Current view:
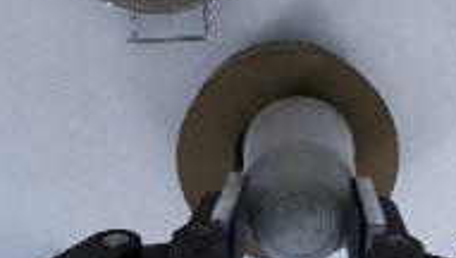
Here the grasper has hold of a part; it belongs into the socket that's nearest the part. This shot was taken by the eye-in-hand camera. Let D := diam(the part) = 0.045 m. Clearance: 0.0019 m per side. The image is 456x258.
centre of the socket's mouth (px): (289, 161)
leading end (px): (298, 149)
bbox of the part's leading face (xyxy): [244, 96, 353, 200]
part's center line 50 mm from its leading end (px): (299, 198)
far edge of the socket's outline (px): (297, 213)
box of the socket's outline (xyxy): [232, 106, 345, 213]
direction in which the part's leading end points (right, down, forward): [0.00, -0.22, 0.98]
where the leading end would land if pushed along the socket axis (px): (297, 142)
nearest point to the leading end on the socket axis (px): (290, 168)
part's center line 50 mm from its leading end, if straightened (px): (308, 195)
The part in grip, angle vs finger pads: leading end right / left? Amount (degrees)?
left, 1°
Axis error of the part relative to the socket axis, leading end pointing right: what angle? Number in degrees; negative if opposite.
3
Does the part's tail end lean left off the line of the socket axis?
yes
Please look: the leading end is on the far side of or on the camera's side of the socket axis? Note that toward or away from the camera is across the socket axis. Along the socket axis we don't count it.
camera's side
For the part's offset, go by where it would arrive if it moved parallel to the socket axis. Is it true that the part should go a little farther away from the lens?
Yes
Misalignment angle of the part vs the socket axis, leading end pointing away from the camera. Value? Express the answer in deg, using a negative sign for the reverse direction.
0
